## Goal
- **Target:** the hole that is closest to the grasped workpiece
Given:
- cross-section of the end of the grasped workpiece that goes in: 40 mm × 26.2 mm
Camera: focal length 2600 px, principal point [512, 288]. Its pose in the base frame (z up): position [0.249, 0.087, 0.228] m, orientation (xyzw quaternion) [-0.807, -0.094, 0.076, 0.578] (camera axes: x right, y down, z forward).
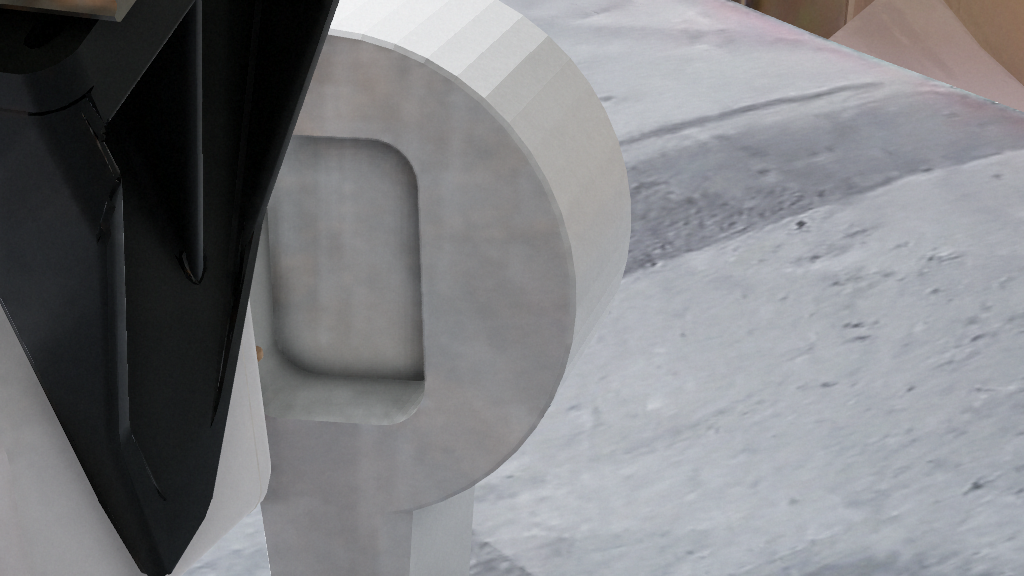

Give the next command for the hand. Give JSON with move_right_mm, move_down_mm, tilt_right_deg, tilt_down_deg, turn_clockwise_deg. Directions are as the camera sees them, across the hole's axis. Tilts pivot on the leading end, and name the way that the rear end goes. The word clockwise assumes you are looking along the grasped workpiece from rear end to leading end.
{"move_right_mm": 2.9, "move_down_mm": 5.0, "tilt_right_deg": 14, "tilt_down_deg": -9, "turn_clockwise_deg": 0}

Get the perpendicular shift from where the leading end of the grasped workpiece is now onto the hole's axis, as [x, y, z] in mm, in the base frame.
[2.8, 0.0, -5.0]

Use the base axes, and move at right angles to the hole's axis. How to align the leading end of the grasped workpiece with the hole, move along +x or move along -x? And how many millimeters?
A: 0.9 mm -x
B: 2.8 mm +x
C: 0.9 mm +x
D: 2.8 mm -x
B

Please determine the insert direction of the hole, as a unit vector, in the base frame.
[0.00, 1.00, 0.00]

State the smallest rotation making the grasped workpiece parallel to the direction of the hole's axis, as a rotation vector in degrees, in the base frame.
[-9, 0, 14]
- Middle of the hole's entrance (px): [323, 281]
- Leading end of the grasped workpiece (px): [241, 305]
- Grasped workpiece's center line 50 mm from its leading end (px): [11, 491]
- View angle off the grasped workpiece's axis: 44°
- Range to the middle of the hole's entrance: 36.8 cm
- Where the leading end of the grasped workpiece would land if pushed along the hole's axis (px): [303, 246]
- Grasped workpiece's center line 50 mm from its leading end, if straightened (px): [94, 444]
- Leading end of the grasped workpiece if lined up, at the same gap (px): [263, 342]
